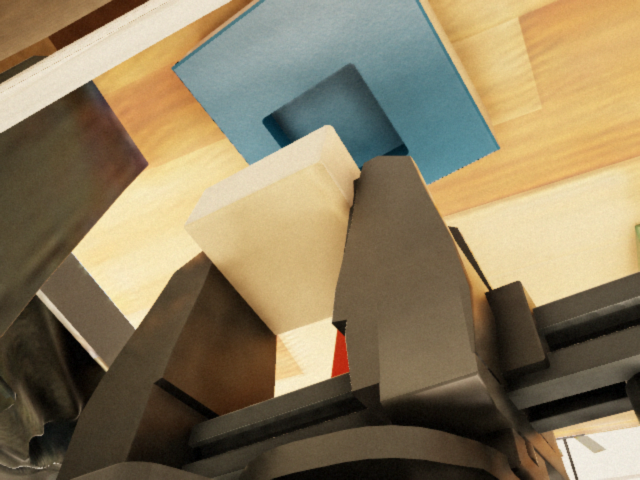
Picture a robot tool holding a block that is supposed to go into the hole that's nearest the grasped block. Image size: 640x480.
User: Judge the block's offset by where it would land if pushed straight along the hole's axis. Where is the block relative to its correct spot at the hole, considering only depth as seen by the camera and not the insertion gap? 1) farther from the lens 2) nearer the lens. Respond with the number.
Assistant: 2

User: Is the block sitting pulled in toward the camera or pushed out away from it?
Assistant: Pulled in toward the camera, 8 mm.

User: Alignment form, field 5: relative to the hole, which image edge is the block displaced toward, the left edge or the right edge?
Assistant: Left edge

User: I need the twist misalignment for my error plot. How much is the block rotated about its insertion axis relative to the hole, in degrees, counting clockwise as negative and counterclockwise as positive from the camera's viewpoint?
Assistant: -3°
